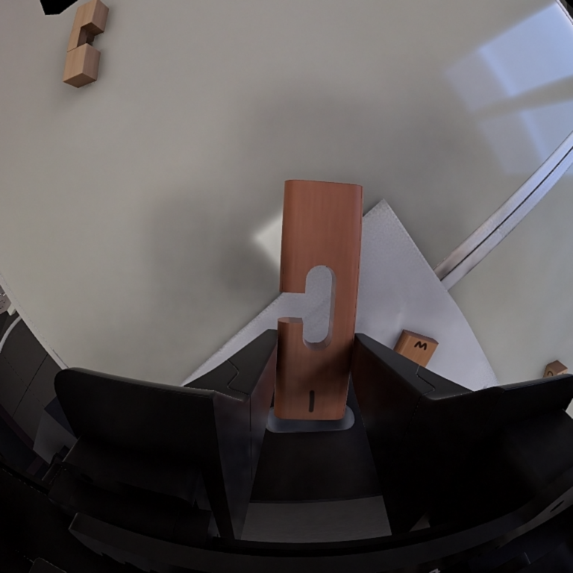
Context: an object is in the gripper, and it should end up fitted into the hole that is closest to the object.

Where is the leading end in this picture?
(309, 413)

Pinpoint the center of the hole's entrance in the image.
(309, 417)

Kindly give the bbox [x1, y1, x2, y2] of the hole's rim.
[267, 404, 350, 431]

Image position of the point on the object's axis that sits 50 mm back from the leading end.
(318, 291)

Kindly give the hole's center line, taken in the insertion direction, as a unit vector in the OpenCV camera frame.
[0.03, 0.96, 0.29]

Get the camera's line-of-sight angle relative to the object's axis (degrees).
59°

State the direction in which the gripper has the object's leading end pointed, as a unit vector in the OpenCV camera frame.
[-0.05, 0.99, 0.11]

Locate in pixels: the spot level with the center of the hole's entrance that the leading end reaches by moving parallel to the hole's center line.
(309, 420)

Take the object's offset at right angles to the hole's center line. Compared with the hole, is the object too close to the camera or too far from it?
Too close

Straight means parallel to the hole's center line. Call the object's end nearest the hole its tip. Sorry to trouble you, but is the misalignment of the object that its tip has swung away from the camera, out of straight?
No

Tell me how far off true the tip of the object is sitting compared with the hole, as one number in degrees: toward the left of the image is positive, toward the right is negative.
4°

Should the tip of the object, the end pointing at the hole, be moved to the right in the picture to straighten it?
Yes

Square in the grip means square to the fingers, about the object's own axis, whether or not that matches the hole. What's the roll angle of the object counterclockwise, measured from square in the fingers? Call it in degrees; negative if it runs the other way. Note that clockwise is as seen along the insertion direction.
0

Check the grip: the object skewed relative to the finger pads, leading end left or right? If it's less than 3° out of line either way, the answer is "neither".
neither

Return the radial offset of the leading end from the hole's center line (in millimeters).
2 mm
